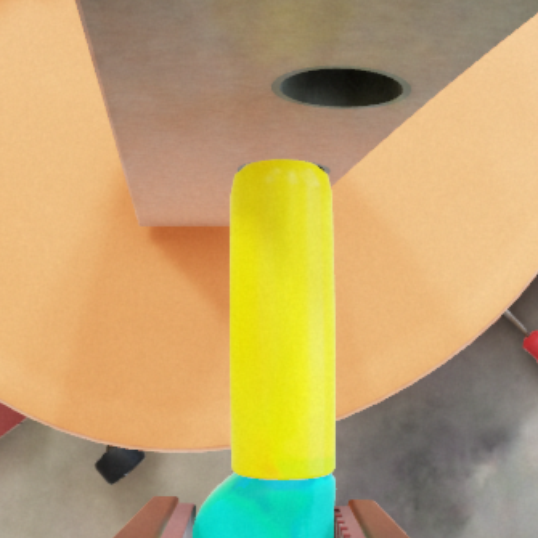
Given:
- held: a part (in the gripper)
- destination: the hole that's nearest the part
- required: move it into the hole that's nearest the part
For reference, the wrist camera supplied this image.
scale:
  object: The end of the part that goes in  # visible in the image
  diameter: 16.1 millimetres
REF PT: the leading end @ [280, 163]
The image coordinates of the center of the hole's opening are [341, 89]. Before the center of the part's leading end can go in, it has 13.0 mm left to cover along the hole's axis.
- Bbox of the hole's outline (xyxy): [279, 68, 402, 106]
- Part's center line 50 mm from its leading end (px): [283, 475]
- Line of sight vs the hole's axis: 71°
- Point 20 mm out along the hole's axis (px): [341, 207]
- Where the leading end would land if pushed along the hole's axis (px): [281, 87]
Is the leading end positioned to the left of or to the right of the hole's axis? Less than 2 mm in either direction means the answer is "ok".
Left
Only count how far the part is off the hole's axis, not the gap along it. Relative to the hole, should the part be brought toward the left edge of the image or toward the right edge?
It should be brought toward the right edge.
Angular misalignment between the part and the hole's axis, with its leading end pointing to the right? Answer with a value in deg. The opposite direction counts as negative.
-1
